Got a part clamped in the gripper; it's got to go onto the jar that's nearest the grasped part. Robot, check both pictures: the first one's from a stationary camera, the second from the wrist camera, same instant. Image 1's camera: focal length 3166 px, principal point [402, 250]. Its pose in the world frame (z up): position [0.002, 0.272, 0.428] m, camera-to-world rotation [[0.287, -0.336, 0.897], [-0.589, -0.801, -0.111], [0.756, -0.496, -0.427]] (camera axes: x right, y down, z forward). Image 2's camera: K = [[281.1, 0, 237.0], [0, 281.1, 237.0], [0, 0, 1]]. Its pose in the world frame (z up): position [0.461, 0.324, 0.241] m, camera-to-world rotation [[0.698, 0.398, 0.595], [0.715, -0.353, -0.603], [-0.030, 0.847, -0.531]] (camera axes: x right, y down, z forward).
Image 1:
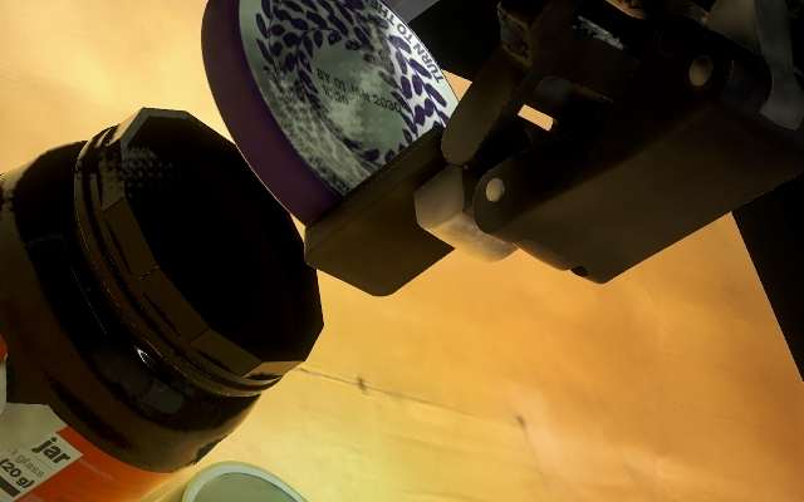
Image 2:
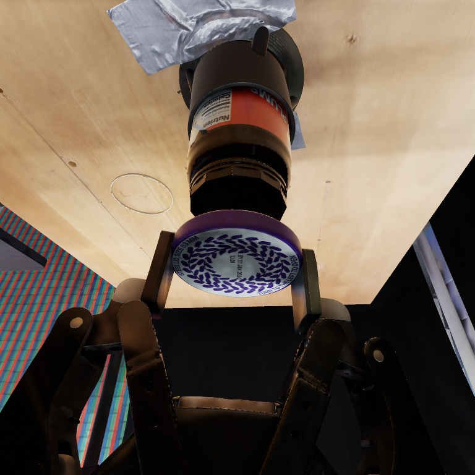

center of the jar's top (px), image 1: [223, 232]
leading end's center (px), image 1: [325, 121]
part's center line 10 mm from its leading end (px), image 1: [362, 93]
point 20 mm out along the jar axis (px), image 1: [298, 181]
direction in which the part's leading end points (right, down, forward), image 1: [-0.70, 0.50, 0.50]
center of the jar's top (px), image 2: [237, 209]
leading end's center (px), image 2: [236, 252]
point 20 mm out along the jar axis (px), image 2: [236, 236]
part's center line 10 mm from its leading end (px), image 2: [235, 268]
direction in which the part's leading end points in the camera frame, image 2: [0.06, -0.79, 0.60]
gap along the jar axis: 35.8 mm
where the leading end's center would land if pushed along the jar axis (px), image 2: [238, 198]
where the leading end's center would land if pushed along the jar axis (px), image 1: [190, 214]
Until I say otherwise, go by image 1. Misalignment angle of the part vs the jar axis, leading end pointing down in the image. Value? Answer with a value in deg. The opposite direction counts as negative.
+2
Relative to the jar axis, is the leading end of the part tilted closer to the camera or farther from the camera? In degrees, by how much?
farther, 5 degrees
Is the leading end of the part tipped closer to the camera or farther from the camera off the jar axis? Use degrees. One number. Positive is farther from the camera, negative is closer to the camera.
+5
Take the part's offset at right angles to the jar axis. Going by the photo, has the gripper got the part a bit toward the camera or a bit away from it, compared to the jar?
A bit toward the camera, 7.4 mm.
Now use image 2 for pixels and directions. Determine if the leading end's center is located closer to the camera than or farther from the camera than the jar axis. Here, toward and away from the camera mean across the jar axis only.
closer
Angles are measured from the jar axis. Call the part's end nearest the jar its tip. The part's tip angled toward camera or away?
away
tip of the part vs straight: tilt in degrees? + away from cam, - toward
+5°
